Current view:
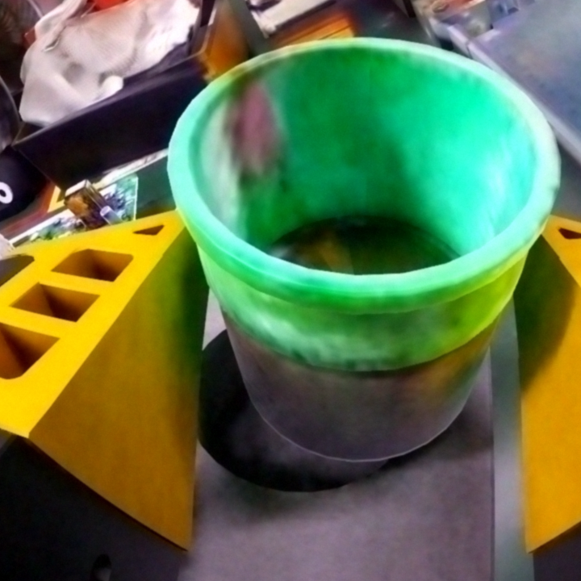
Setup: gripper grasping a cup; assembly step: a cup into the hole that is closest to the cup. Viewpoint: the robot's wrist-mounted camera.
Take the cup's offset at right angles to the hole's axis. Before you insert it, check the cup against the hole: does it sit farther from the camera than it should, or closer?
Farther
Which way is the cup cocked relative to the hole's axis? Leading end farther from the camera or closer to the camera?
farther
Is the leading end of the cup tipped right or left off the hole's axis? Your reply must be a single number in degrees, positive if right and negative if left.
1
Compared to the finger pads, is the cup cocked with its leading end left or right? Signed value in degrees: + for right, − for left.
0
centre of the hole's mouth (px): (301, 388)
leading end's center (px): (358, 354)
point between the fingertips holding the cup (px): (362, 232)
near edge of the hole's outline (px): (299, 492)
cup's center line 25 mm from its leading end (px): (360, 301)
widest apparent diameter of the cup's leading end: 233 px
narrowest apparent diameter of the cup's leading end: 198 px
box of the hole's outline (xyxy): [186, 307, 417, 491]
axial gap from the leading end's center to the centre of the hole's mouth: 10.3 mm
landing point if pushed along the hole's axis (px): (357, 376)
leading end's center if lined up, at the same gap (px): (298, 366)
